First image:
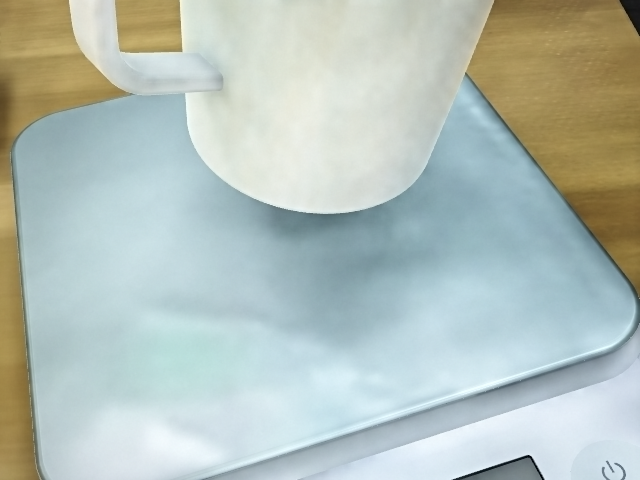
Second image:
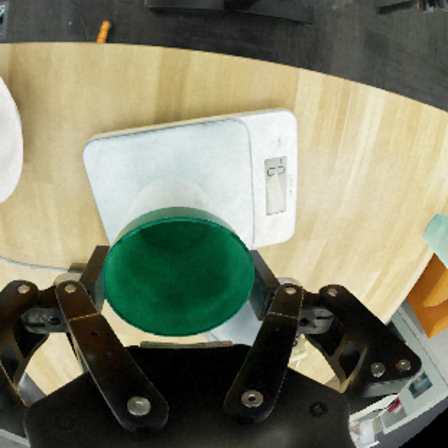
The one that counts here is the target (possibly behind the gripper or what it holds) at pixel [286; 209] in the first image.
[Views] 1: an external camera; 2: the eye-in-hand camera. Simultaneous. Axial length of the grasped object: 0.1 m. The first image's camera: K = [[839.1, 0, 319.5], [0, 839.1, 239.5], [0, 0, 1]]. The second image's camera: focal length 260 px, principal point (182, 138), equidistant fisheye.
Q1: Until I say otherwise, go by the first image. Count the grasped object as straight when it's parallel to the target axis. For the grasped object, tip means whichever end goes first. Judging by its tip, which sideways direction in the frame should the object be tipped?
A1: Right

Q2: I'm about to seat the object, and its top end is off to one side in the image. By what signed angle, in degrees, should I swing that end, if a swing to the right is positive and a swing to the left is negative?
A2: -11°

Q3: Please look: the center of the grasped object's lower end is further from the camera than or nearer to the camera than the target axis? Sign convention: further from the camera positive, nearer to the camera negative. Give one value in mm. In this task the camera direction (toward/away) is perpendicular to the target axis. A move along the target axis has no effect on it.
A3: 2

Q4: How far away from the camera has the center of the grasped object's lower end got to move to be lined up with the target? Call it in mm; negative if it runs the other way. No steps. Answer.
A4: -2

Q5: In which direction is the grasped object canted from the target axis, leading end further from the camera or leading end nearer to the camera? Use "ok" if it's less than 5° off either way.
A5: ok

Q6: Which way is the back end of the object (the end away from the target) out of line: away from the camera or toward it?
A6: Toward it
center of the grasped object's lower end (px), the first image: (310, 128)
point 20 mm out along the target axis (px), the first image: (279, 155)
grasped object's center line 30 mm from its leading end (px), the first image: (326, 32)
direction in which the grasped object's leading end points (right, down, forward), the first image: [-0.14, 0.66, 0.74]
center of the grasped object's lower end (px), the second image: (171, 214)
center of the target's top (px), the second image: (174, 207)
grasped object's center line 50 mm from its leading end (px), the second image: (174, 241)
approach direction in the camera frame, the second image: [0.00, -0.27, 0.96]
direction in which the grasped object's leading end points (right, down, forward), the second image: [-0.07, -0.08, 0.99]
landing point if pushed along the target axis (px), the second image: (172, 199)
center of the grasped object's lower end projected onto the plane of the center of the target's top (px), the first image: (316, 201)

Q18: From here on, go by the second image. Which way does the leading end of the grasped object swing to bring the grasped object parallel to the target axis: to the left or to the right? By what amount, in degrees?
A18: right, 3°

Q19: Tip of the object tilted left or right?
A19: Left
